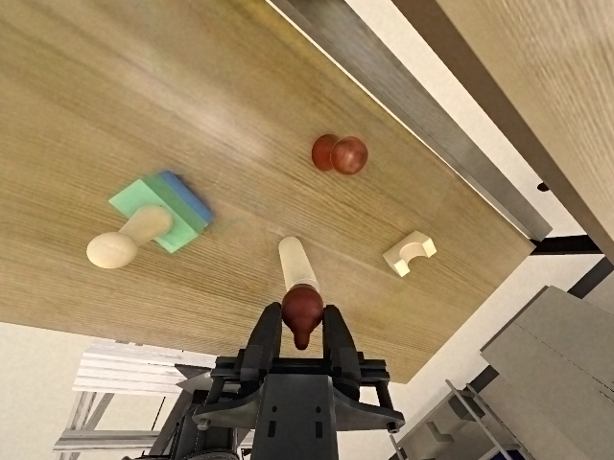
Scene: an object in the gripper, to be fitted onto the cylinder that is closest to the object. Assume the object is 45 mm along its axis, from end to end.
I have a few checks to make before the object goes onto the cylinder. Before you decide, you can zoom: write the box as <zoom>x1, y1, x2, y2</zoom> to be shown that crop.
<zoom>220, 220, 350, 350</zoom>
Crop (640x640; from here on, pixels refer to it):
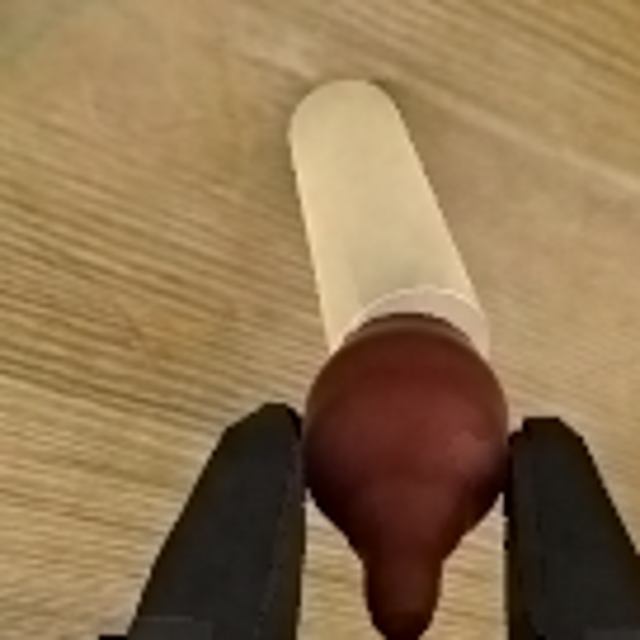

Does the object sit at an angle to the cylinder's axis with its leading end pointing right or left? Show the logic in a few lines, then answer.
Leading end at (407, 373)
30 mm back along its center line: (403, 525)
If it were straight, that would be at (450, 521)
The difference has a component of 46.0 px left
At about 7.26 px/mm, that's 46.0 / 7.26 = 6.3 mm
Its rear end leans asin(6.3 / 30) = 12° that way, so its leading end points right
Final answer: Right

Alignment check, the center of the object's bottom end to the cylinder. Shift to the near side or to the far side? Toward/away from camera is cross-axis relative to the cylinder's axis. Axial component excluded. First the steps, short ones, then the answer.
Leading end at (407, 373), cylinder at (414, 357)
Gap along the axis ≈ 12.4 mm
Pushed straight on, it lands at (393, 325)
Its miss has a component of 37.0 px to the near side
Scale that way ≈ 4.35 px/mm
Offset = 37.0 / 4.35 = 8.5 mm
Final answer: Far side
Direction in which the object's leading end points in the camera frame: [0.00, -0.39, 0.92]
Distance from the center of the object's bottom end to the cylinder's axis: 8.7 mm
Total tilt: 13°
